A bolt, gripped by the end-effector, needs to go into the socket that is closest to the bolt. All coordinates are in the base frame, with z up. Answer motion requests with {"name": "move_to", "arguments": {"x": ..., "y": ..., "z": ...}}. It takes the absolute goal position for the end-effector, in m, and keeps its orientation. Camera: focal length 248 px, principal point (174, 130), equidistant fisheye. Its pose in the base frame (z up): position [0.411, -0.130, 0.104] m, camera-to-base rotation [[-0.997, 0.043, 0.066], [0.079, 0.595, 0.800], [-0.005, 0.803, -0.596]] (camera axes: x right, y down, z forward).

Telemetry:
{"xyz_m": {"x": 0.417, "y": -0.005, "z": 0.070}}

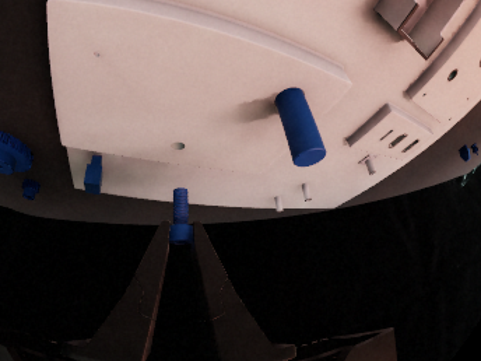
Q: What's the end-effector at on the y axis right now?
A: -0.005 m
